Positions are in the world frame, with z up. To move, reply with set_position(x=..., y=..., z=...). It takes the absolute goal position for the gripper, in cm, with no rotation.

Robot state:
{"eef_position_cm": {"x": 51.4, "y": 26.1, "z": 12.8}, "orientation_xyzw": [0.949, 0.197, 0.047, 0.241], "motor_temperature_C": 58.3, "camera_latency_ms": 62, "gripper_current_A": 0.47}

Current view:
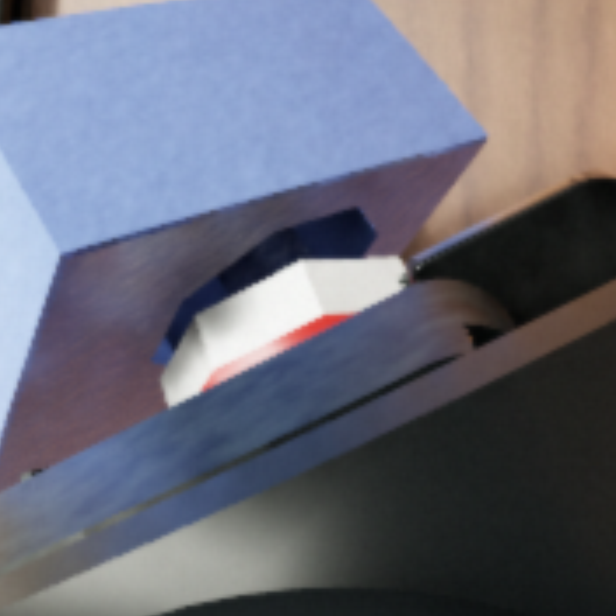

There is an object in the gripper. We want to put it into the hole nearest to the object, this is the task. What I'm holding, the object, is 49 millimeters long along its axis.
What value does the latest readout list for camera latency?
62 ms
